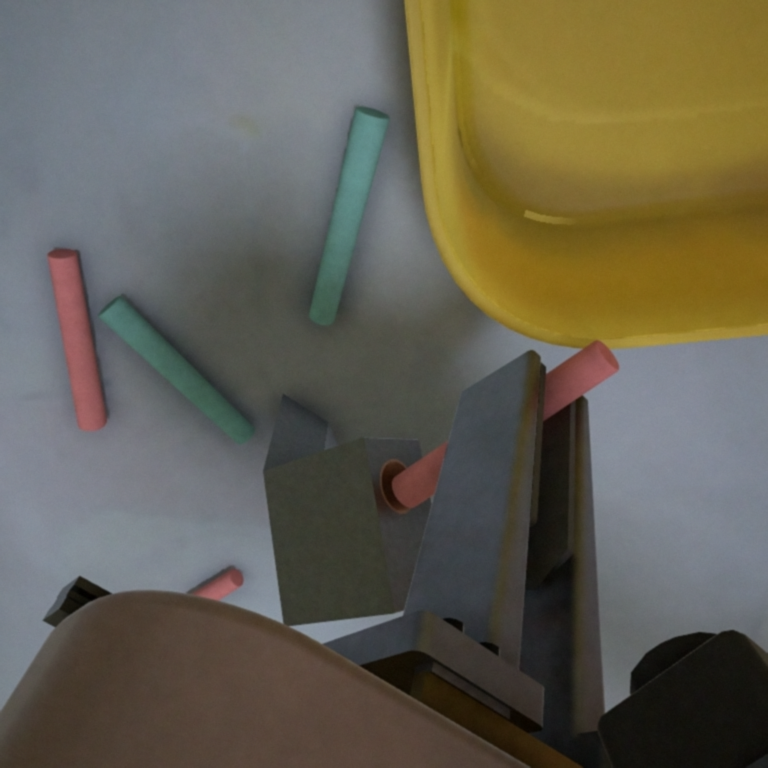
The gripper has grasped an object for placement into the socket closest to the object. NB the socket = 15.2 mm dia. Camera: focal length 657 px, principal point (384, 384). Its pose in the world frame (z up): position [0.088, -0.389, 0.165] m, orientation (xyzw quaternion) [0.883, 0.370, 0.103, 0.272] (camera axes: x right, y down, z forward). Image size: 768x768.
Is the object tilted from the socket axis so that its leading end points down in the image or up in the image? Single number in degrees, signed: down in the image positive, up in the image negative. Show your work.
Leading end at (404, 492)
50 mm back along its center line: (534, 404)
If it were straight, that would be at (555, 452)
The difference has a component of 52.2 px up in the image
At about 3.9 px/mm, that's 52.2 / 3.9 = 13.4 mm
Its rear end leans asin(13.4 / 50) = 16° that way, so its leading end points down in the image
Final answer: 16
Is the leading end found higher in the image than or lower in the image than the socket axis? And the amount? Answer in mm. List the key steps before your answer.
Leading end at (404, 492), socket at (398, 486)
Gap along the axis ≈ 2.9 mm
Pushed straight in, it lands at (396, 494)
Its miss has a component of 7.4 px down in the image
Scale that way ≈ 3.33 px/mm
Offset = 7.4 / 3.33 = 2.2 mm
Final answer: 2.2 mm lower
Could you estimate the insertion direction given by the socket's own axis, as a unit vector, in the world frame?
[-0.13, -0.94, -0.31]
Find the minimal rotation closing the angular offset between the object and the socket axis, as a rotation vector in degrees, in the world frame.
[11, 2, -10]
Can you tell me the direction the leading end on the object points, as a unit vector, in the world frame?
[0.05, -0.99, -0.12]
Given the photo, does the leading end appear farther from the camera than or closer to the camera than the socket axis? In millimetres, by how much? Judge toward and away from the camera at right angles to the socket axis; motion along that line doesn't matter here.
1.6 mm closer
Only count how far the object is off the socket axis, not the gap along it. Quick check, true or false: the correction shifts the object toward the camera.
False
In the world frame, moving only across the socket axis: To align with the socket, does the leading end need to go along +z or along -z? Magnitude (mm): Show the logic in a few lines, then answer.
Move down in the image ≈ -2.2 mm, along [0.69, -0.31, 0.66]
Move farther from the camera ≈ 1.6 mm, along [0.71, 0.13, -0.69]
z: -2.2 × 0.66 + 1.6 × -0.69 = -2.6 mm
Final answer: 2.6 mm -z
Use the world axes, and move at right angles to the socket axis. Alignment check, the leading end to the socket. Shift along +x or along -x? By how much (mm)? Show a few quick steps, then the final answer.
Move down in the image ≈ -2.2 mm, along [0.69, -0.31, 0.66]
Move farther from the camera ≈ 1.6 mm, along [0.71, 0.13, -0.69]
x: -2.2 × 0.69 + 1.6 × 0.71 = -0.4 mm
Final answer: 0.4 mm -x
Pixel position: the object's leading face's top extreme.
(396, 476)
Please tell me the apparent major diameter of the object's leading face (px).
36
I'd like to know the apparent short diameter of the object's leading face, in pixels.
21
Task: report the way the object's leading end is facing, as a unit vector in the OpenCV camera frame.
[-0.66, 0.54, 0.52]
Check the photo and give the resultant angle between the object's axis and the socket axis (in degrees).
16
